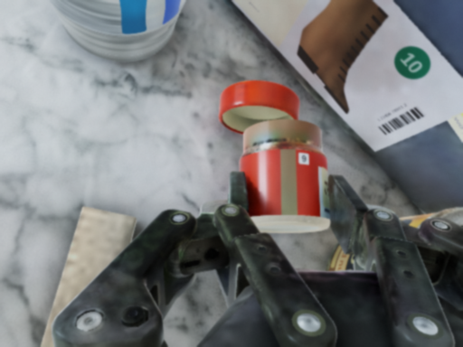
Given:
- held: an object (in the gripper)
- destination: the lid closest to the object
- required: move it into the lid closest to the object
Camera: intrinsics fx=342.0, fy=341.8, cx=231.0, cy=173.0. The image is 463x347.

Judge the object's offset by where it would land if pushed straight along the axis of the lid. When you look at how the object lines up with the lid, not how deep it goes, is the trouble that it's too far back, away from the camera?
No
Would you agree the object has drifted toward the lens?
Yes
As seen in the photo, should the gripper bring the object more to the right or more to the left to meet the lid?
It should bring it more to the left.
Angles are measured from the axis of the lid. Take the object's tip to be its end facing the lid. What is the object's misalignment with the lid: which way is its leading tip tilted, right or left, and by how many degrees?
Left, 4 degrees
